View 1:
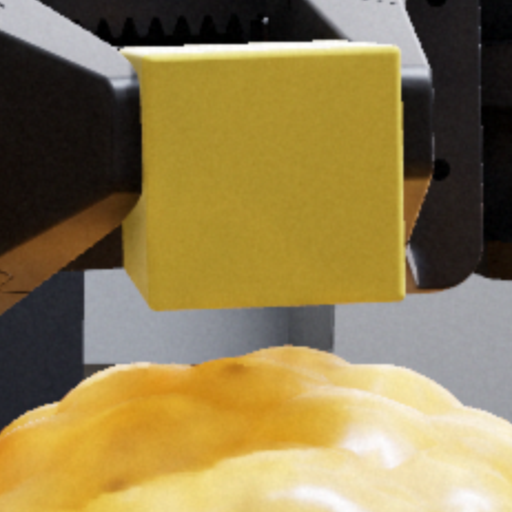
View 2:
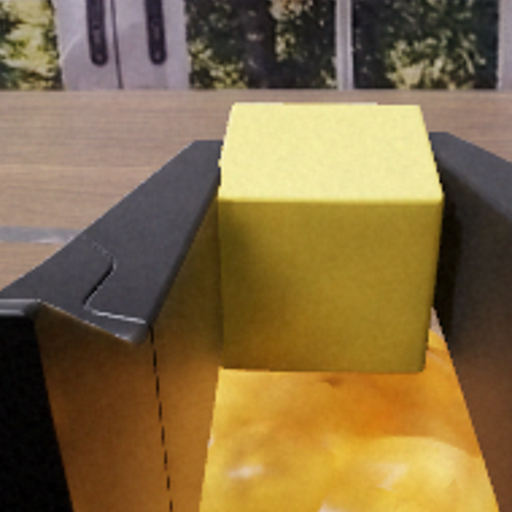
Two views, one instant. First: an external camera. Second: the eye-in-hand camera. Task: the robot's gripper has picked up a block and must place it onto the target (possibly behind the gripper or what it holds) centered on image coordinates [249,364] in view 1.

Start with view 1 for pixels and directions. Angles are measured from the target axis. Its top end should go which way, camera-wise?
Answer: Toward the camera.

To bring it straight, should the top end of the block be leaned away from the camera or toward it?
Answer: Lean it 7 degrees toward the camera.

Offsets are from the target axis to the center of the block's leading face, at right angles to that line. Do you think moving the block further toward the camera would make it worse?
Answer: Yes

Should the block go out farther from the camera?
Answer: Yes

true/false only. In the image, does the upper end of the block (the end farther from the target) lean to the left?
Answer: true

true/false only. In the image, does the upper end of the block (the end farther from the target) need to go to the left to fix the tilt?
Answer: false

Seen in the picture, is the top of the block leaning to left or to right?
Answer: left
